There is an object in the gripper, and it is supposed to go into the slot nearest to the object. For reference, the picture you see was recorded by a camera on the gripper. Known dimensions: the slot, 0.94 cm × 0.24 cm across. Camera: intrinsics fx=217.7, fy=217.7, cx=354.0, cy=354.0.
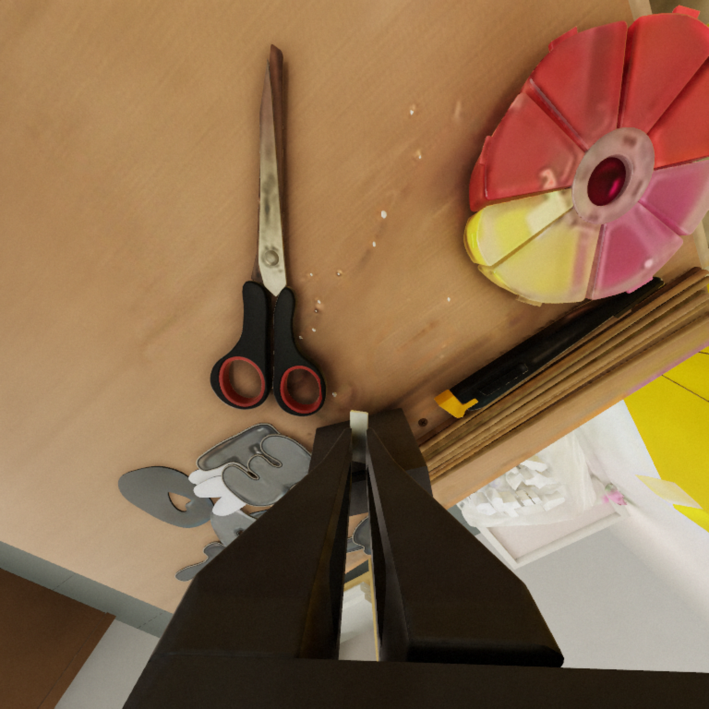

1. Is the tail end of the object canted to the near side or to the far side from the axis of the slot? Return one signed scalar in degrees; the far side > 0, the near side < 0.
-4
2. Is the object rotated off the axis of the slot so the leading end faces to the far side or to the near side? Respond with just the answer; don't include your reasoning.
Far side
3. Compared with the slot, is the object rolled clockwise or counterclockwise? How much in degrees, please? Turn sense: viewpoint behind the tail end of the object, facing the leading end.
20 degrees clockwise
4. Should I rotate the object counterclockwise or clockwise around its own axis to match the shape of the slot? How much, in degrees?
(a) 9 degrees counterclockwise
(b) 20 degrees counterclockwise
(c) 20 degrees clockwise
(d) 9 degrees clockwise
b
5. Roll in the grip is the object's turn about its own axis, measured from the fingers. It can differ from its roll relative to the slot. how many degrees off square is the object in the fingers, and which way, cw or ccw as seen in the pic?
16° cw
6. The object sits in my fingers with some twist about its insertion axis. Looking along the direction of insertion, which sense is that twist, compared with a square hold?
Clockwise
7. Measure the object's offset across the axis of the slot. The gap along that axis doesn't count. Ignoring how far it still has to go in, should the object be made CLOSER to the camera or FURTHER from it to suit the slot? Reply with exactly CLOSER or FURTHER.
CLOSER
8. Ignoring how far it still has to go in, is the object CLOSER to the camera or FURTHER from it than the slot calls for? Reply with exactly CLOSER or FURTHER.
FURTHER
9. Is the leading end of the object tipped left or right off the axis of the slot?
Left
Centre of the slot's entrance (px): (355, 473)
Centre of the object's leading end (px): (359, 461)
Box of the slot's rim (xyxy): [346, 469, 365, 478]
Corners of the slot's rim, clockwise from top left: (346, 473), (364, 469), (365, 473), (346, 478)
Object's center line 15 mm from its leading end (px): (358, 437)
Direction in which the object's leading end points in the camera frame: [0.02, 0.93, 0.35]
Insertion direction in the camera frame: [0.25, 0.91, 0.33]
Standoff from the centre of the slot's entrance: 3 mm
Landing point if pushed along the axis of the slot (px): (360, 465)
